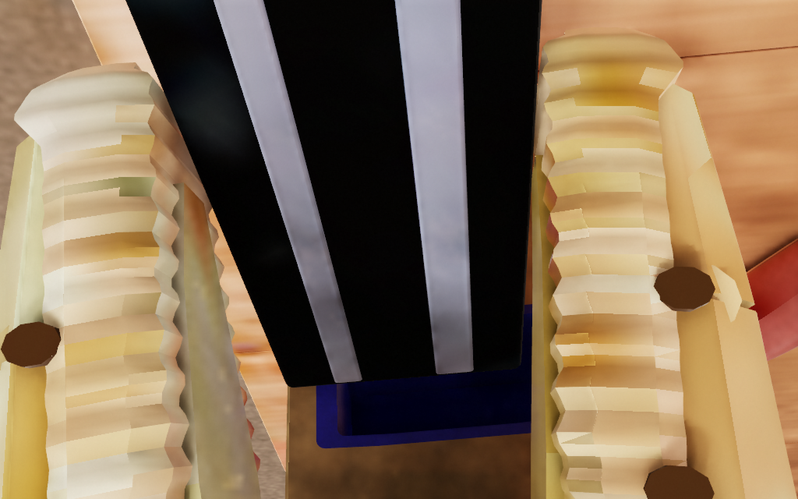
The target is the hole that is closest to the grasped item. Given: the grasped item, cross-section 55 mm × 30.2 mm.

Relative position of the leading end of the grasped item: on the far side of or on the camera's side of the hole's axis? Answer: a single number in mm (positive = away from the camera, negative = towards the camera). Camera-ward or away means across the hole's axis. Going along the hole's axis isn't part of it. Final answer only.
5

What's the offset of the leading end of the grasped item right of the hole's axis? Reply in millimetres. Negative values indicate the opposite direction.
-10

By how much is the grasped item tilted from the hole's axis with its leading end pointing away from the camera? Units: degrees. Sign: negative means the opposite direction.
1.2

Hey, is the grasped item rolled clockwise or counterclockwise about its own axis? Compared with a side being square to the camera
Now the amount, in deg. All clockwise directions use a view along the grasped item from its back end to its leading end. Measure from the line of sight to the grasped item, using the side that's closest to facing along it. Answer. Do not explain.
Clockwise, 5.3 degrees

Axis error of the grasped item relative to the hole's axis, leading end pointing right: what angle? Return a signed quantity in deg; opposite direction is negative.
1.5
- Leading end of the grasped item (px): x=400, y=326
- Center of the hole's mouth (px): x=446, y=372
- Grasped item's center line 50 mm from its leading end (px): x=378, y=193
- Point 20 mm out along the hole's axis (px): x=444, y=330
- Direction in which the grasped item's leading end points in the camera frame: [0.09, 0.59, 0.80]
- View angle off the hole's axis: 29.3 degrees

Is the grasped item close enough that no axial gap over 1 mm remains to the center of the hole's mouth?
No
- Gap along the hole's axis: 16 mm
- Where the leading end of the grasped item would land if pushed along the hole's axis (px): x=404, y=359
